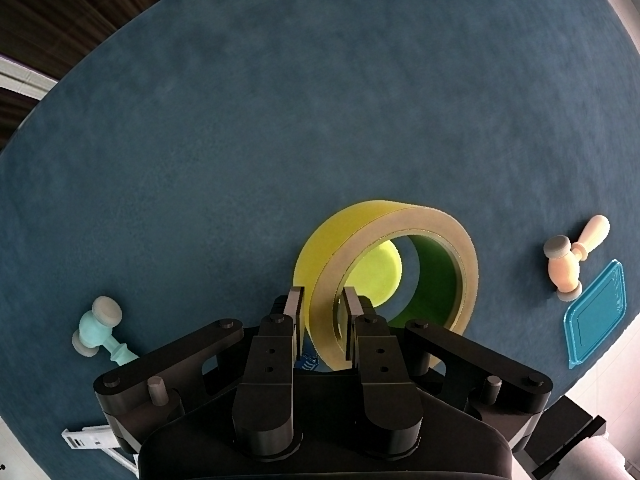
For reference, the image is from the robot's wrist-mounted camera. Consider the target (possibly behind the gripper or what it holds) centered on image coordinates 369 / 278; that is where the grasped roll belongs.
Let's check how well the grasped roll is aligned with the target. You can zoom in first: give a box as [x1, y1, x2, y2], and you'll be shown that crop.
[260, 150, 490, 380]
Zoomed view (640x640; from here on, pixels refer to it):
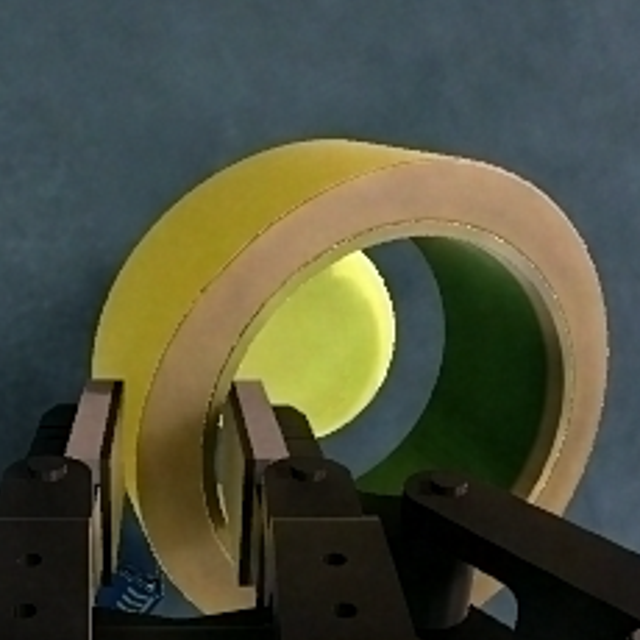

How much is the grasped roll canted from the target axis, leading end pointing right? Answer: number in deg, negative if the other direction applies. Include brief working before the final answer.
Leading end at (309, 355)
30 mm back along its center line: (364, 397)
If it were straight, that would be at (338, 388)
The difference has a component of 26.7 px right
At about 4.65 px/mm, that's 26.7 / 4.65 = 5.7 mm
Its tail end leans asin(5.7 / 30) = 11° that way, so its leading end points left
Answer: -11

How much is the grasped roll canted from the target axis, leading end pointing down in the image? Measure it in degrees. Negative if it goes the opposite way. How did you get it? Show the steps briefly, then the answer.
Leading end at (309, 355)
30 mm back along its center line: (364, 397)
If it were straight, that would be at (338, 388)
The difference has a component of 11.0 px down in the image
At about 4.64 px/mm, that's 11.0 / 4.64 = 2.4 mm
Its tail end leans asin(2.4 / 30) = 5° that way, so its leading end points up in the image
Answer: -5

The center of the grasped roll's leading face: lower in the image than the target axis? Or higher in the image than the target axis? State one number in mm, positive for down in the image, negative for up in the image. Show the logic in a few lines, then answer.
Leading end at (309, 355), target at (303, 357)
Gap along the axis ≈ 11.4 mm
Pushed straight on, it lands at (300, 344)
Its miss has a component of 12.3 px up in the image
Scale that way ≈ 3.85 px/mm
Offset = 12.3 / 3.85 = 3.2 mm
Answer: -3.2

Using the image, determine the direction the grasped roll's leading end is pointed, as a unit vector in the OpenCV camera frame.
[-0.23, -0.18, 0.96]

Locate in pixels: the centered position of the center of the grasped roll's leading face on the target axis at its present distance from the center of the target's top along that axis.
(312, 368)
